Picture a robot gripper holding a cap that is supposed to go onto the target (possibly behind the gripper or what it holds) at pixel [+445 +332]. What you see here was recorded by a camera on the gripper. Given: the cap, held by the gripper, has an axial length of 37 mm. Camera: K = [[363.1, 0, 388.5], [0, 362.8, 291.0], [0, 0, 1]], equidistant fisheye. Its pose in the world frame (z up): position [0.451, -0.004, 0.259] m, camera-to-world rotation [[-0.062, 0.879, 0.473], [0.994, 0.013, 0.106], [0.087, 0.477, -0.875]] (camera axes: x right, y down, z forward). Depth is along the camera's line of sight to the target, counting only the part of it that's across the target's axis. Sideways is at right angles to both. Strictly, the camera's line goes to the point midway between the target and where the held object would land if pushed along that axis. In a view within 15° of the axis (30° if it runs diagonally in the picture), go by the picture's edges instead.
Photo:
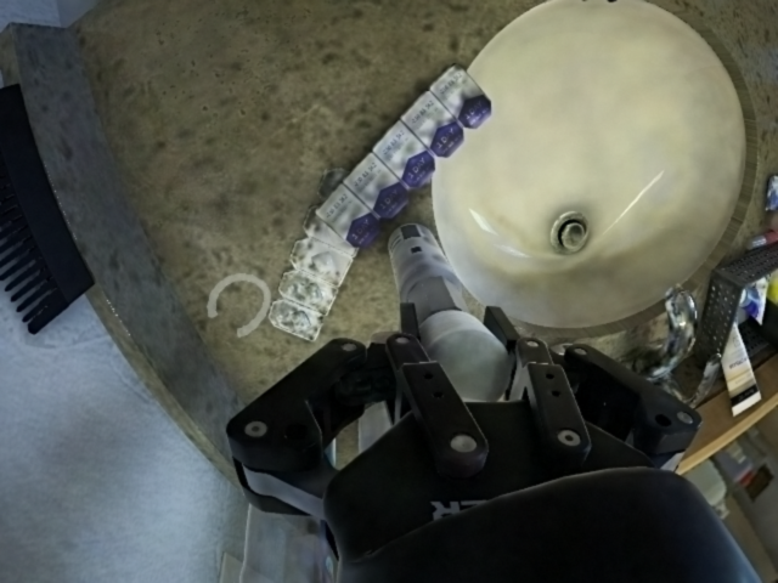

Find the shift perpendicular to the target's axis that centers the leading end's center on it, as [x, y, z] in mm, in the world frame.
[1.9, 1.2, 0.0]
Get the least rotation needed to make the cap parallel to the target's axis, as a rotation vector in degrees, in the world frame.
[-7, 20, 0]
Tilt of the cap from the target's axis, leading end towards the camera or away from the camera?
away
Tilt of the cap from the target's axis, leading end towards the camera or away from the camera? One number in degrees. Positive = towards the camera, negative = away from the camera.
-21
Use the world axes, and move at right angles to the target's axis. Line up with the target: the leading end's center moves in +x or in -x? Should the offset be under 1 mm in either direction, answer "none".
+x
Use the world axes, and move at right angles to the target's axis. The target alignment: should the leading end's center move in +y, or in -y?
+y
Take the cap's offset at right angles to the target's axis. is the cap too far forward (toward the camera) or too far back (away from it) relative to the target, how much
too far forward, 2 mm
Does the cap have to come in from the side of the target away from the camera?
No
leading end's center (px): (450, 346)
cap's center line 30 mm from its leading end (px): (462, 369)
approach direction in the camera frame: [-0.09, -0.48, 0.87]
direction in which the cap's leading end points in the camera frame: [0.01, -0.14, 0.99]
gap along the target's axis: 14 mm
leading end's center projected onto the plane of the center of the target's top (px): (444, 329)
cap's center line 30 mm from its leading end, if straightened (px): (467, 392)
